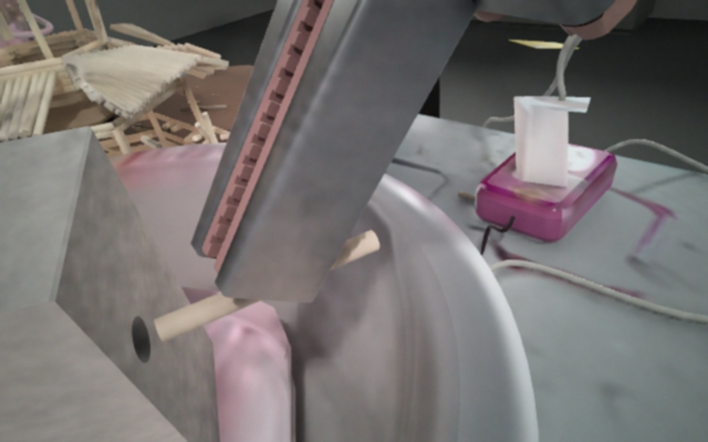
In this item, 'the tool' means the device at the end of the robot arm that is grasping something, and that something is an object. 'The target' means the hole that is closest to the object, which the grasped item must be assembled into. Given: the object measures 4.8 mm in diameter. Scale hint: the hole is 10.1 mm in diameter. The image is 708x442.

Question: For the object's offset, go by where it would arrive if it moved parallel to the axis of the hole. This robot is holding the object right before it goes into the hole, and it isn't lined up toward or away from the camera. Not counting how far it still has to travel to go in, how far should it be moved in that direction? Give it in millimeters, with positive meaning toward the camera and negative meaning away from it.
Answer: -13 mm
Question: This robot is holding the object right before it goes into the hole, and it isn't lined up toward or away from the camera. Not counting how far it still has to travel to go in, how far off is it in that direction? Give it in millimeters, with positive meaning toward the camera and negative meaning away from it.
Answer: +13 mm
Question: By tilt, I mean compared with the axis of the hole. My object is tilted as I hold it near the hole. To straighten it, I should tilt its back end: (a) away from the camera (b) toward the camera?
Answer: b
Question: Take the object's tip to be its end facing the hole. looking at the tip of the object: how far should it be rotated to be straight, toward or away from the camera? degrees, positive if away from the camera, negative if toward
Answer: +11°
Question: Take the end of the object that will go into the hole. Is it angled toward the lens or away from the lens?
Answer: Toward the lens
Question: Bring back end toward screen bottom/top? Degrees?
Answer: Toward screen bottom, 9°
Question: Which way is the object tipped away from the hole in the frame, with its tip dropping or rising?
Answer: dropping
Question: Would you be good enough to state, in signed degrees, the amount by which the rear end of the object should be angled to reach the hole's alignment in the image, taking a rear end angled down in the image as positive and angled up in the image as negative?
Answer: +9°
